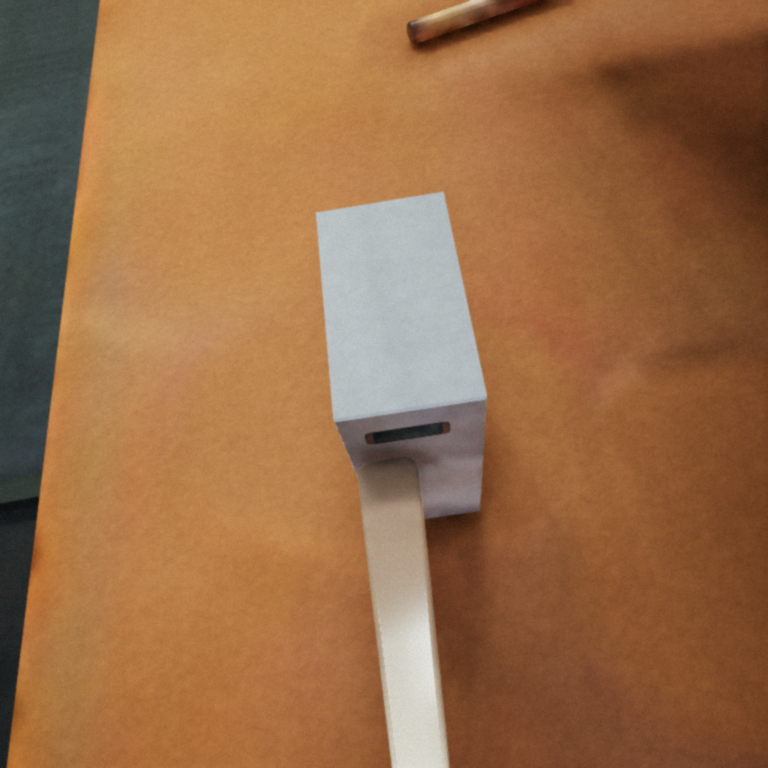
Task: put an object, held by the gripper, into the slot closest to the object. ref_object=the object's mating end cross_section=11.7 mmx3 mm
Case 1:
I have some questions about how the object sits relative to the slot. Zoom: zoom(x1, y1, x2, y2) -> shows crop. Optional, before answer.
zoom(250, 380, 580, 710)
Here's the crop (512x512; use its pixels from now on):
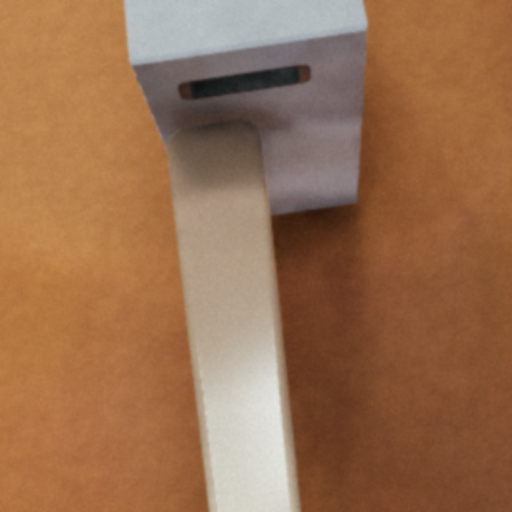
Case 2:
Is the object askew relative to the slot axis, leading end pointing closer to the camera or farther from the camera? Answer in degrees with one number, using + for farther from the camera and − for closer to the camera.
21
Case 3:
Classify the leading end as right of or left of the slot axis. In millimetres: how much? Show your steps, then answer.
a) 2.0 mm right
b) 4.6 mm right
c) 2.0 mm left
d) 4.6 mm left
Leading end at (212, 128), slot at (244, 82)
Gap along the axis ≈ 2.0 mm
Pushed straight in, it lands at (210, 113)
Its miss has a component of 37.7 px left
Scale that way ≈ 8.19 px/mm
Offset = 37.7 / 8.19 = 4.6 mm
Answer: d
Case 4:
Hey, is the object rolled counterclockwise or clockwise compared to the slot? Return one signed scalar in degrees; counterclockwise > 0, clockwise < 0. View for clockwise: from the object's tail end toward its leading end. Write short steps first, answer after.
Across its leading end, its midline runs from (169, 134) to (255, 121)
Matched to the slot, that would run from (169, 134) to (255, 121)
So it's rolled about 0°
Answer: 0
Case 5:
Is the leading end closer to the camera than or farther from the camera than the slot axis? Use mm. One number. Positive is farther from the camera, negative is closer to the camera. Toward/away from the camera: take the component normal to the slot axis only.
7.9
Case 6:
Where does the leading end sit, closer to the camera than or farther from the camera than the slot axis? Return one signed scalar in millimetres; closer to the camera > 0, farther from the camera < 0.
-7.9
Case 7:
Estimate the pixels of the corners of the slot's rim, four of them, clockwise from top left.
(187, 83), (299, 66), (300, 82), (192, 98)
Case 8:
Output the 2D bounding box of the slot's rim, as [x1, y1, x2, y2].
[187, 66, 300, 98]
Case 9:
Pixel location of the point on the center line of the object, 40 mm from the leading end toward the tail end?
(246, 435)
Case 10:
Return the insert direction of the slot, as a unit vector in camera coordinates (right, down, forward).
[-0.11, -0.87, 0.48]
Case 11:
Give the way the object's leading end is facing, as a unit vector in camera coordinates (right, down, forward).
[-0.08, -0.64, 0.77]
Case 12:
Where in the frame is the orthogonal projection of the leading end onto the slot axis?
(246, 98)
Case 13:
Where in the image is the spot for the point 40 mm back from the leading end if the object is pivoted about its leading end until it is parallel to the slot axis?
(255, 478)
